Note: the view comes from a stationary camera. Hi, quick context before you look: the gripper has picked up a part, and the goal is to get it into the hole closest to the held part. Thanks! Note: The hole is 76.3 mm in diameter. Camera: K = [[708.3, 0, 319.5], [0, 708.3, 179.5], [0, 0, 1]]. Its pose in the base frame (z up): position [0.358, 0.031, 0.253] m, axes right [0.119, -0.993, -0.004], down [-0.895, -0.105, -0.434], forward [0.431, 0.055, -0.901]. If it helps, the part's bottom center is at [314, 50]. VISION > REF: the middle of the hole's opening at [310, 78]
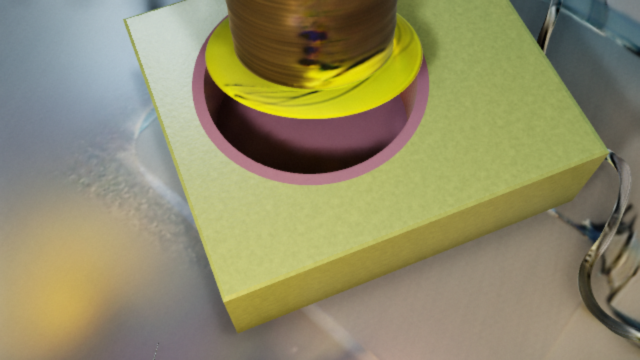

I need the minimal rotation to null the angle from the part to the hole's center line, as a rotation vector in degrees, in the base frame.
[3, -19, 0]
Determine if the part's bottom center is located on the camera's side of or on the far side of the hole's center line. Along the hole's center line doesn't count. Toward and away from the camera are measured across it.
far side
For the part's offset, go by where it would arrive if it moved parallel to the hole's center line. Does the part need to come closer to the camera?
Yes.
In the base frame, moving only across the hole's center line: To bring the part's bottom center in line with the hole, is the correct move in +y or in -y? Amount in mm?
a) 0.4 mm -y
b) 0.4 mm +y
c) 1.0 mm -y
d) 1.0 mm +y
d
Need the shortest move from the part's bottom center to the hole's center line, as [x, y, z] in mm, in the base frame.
[-3.0, 1.0, 0.0]
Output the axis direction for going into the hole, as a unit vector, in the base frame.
[0.00, 0.00, -1.00]
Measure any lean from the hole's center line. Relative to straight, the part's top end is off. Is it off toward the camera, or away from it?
away
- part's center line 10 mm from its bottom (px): [313, 25]
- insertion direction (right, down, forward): [0.00, 0.43, 0.90]
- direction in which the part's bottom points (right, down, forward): [0.01, 0.71, 0.71]
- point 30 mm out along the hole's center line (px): [309, 25]
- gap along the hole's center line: 12.6 mm
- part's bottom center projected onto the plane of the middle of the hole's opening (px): [314, 71]
